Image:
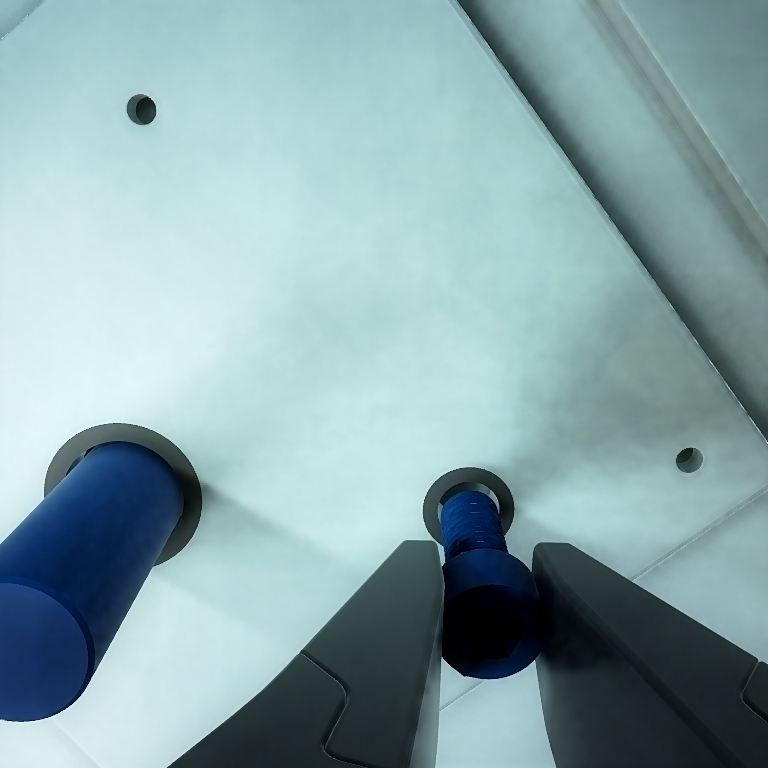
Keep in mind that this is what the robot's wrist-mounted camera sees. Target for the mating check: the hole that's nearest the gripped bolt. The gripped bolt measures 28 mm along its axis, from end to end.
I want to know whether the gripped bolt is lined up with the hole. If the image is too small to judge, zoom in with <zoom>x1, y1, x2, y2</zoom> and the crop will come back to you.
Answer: <zoom>410, 390, 630, 610</zoom>
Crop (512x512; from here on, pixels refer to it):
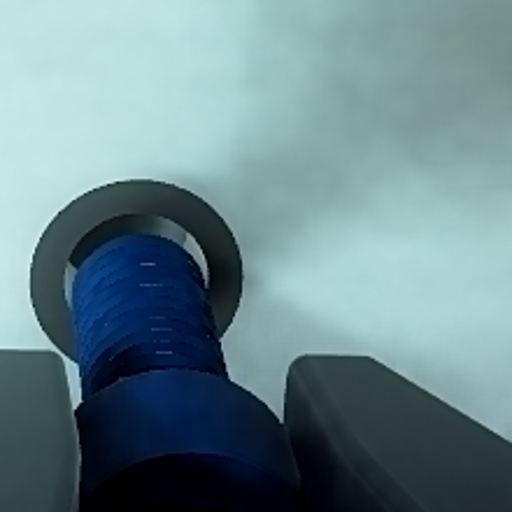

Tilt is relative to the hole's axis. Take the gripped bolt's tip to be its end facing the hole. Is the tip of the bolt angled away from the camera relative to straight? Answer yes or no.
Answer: no

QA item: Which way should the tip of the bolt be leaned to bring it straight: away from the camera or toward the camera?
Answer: The tip should be leaned 4° away from the camera.

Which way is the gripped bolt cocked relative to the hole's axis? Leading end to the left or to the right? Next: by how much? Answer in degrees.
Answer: 2 degrees right

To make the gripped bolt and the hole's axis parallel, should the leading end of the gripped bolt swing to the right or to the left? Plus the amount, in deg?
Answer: 2 degrees left
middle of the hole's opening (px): [136, 281]
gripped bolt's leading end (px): [137, 289]
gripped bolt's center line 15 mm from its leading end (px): [160, 419]
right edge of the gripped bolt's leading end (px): [203, 274]
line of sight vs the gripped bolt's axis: 28 degrees
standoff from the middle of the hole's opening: 1.7 mm
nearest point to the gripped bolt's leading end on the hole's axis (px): [139, 292]
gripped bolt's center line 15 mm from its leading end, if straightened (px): [164, 399]
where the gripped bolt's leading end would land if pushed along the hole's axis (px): [134, 278]
